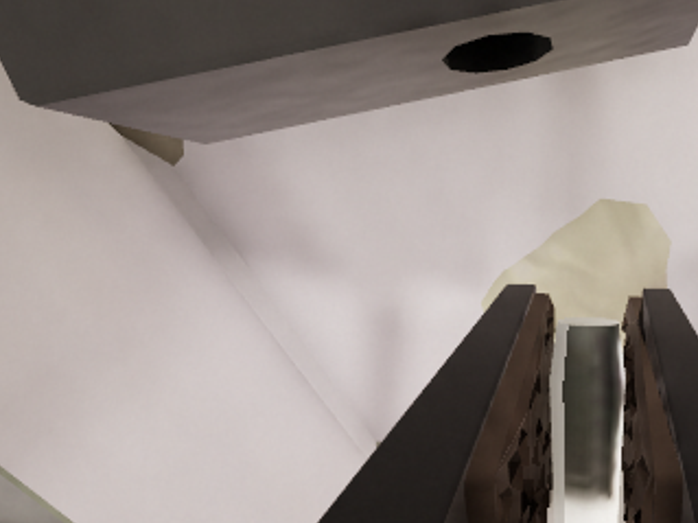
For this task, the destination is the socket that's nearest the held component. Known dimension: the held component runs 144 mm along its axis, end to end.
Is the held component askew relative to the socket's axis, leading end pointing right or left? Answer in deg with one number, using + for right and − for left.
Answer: 14.3
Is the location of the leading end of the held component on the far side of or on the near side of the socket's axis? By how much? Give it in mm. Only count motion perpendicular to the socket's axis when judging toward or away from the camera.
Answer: 1.7 mm to the far side
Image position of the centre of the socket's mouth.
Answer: (499, 54)
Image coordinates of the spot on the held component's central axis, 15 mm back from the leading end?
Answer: (586, 433)
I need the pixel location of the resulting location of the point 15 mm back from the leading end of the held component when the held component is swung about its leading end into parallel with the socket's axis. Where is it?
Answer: (614, 430)
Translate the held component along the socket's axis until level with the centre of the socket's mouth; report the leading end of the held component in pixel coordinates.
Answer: (524, 54)
